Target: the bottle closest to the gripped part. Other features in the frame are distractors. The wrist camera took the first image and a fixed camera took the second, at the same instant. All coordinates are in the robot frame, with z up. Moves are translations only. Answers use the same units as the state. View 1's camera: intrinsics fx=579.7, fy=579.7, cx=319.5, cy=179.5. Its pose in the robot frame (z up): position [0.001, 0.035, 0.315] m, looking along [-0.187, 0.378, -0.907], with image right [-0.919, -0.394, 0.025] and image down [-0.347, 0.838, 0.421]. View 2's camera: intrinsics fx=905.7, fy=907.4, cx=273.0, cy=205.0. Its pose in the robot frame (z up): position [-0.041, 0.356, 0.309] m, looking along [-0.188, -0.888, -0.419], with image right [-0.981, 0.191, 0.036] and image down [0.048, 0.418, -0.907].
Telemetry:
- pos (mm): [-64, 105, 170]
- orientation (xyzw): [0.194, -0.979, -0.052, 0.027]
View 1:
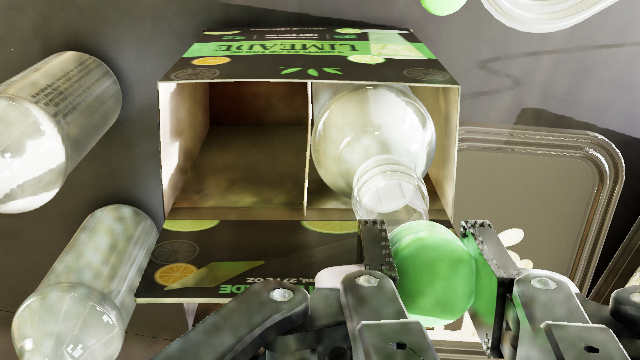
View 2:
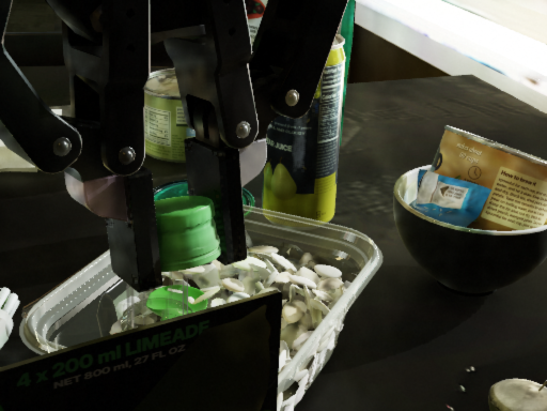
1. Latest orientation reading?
[0.194, -0.979, -0.052, 0.027]
